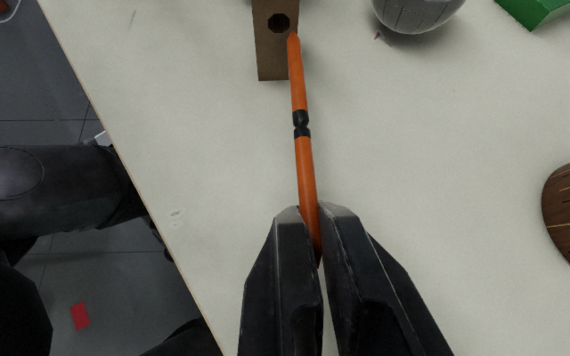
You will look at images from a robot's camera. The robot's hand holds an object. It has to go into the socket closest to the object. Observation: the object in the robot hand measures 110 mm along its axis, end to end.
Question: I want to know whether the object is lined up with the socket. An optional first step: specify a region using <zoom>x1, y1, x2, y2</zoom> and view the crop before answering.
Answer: <zoom>240, 10, 350, 120</zoom>
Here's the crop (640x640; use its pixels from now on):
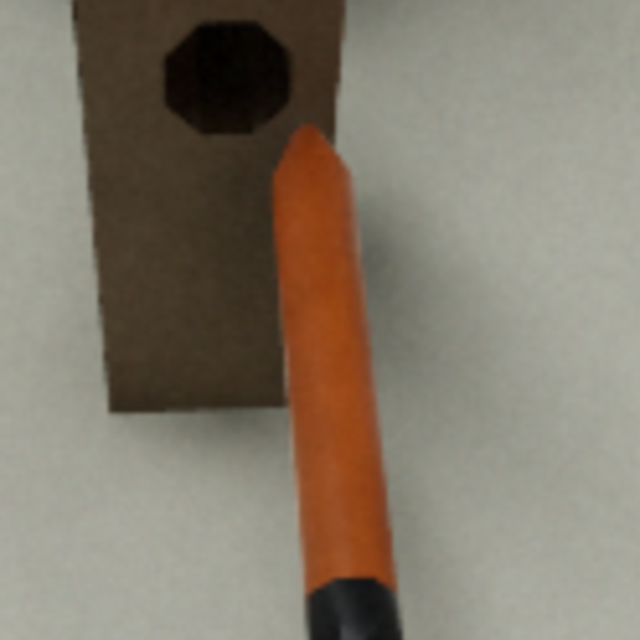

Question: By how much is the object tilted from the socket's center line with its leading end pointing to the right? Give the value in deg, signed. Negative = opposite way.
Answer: 1

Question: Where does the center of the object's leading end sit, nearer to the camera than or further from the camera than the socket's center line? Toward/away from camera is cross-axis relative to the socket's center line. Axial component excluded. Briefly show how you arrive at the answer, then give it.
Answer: Leading end at [307, 138], socket at [228, 80]
Gap along the axis ≈ 2.8 mm
Pushed straight in, it lands at [304, 114]
Its miss has a component of 43.5 px further from the camera
Scale that way ≈ 10.26 px/mm
Offset = 43.5 / 10.26 = 4.2 mm
So: Further

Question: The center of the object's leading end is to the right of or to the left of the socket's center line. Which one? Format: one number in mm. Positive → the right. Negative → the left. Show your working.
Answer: Leading end at [307, 138], socket at [228, 80]
Gap along the axis ≈ 2.8 mm
Pushed straight in, it lands at [304, 114]
Its miss has a component of 73.1 px to the right
Scale that way ≈ 12.03 px/mm
Offset = 73.1 / 12.03 = 6.1 mm
So: 6.1

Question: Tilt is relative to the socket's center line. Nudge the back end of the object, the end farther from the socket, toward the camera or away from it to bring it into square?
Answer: Away from it
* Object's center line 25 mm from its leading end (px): [328, 361]
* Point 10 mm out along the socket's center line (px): [235, 172]
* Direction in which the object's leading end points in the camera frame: [-0.05, -0.90, 0.43]
